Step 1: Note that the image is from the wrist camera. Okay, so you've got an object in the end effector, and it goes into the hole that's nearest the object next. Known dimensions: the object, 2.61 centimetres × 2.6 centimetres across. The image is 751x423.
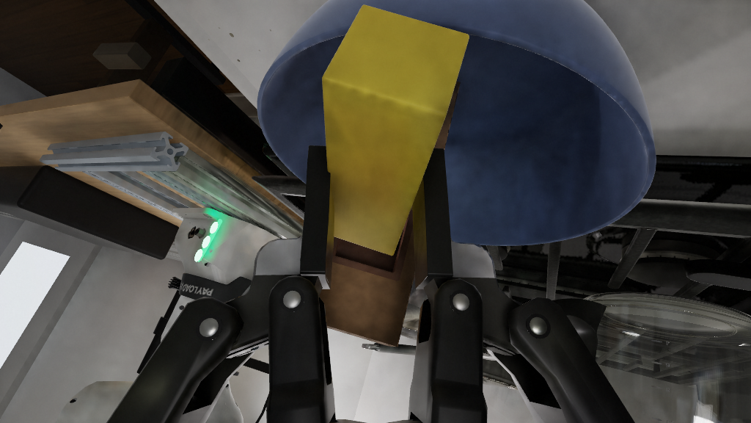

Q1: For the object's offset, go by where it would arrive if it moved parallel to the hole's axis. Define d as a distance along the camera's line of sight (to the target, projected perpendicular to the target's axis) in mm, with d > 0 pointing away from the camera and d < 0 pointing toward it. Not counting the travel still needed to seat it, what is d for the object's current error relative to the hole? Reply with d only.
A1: 2.2
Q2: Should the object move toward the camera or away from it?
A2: toward
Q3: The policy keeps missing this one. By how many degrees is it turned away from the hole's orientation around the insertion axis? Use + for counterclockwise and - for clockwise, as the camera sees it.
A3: -3°
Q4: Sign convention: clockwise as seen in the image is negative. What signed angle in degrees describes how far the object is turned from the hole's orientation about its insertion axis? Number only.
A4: -3
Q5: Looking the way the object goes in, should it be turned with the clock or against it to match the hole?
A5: Against it
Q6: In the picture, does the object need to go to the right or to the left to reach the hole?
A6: It needs to go to the right.
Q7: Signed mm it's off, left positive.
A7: 1.8 mm
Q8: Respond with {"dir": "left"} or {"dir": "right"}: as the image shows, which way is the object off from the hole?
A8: {"dir": "left"}
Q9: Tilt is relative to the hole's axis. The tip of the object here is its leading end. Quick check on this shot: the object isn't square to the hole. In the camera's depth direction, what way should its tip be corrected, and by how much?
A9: Away from the camera, 7°
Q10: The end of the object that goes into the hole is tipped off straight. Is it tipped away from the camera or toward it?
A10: toward
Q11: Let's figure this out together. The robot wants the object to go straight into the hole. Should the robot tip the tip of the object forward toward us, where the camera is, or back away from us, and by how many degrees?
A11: Back away from us, 7 degrees.
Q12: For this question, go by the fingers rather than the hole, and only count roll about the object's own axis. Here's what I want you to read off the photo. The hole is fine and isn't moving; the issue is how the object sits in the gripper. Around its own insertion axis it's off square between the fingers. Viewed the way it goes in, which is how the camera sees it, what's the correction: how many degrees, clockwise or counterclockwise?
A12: 18 degrees counterclockwise
